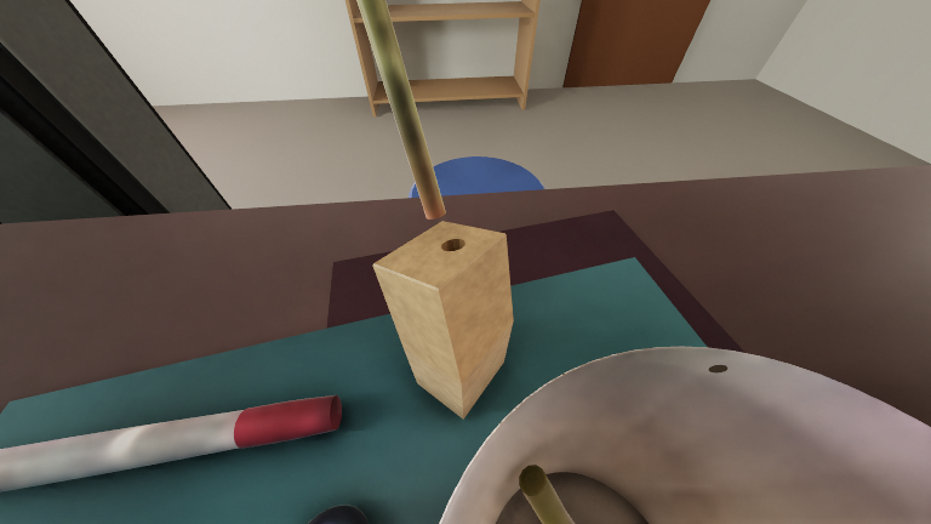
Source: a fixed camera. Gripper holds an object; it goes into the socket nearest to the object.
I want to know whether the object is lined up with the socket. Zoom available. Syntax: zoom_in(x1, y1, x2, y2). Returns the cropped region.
zoom_in(340, 120, 530, 310)
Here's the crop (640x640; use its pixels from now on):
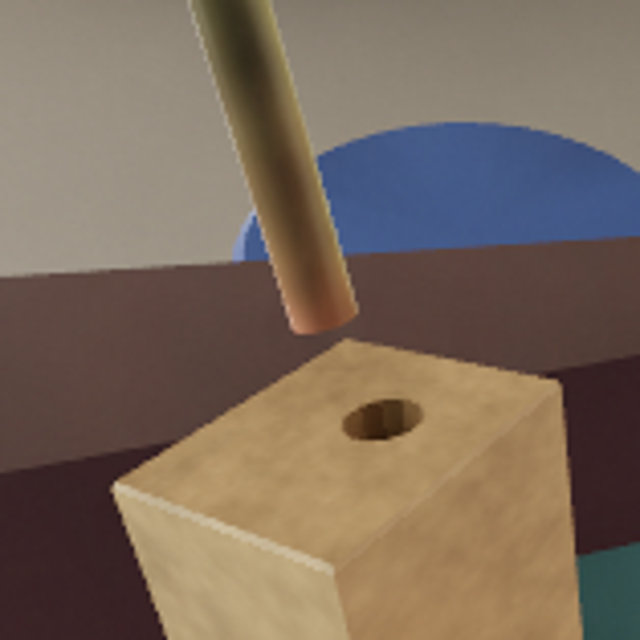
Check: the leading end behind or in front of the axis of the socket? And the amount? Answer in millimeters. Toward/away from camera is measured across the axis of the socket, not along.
behind, 9.9 mm
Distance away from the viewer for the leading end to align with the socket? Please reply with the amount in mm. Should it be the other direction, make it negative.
-9.9
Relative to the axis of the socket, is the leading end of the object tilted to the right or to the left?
right
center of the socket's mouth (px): [382, 419]
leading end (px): [325, 319]
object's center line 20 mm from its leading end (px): [255, 84]
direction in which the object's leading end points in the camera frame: [0.23, 0.85, 0.48]
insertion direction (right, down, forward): [0.15, 0.84, 0.52]
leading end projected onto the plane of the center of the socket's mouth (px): [337, 376]
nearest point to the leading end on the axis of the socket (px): [370, 357]
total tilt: 5 deg
